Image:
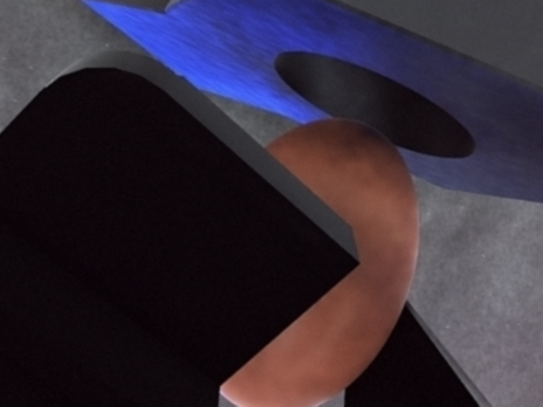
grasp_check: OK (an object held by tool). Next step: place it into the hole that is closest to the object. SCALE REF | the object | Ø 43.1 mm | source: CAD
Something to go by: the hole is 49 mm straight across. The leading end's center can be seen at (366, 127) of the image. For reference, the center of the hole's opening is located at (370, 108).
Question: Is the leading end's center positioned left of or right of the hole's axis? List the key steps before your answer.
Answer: Leading end at (366, 127), hole at (370, 108)
Gap along the axis ≈ 4.6 mm
Pushed straight in, it lands at (374, 109)
Its miss has a component of 4.0 px right
Scale that way ≈ 4.45 px/mm
Offset = 4.0 / 4.45 = 0.9 mm
=> right
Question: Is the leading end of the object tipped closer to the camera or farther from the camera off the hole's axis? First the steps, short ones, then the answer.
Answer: If it were straight, the object would be seen about 76° from end-on
It's seen about 72° from end-on
Its back end leans 76 - 72 = 4° closer to the camera, so its leading end points farther from the camera
=> farther
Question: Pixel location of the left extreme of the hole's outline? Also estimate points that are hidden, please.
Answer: (273, 63)
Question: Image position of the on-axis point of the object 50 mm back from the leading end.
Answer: (265, 347)
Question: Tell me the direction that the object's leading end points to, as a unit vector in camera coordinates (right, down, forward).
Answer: [0.43, -0.83, 0.35]
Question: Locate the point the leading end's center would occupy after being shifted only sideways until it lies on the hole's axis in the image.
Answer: (362, 126)
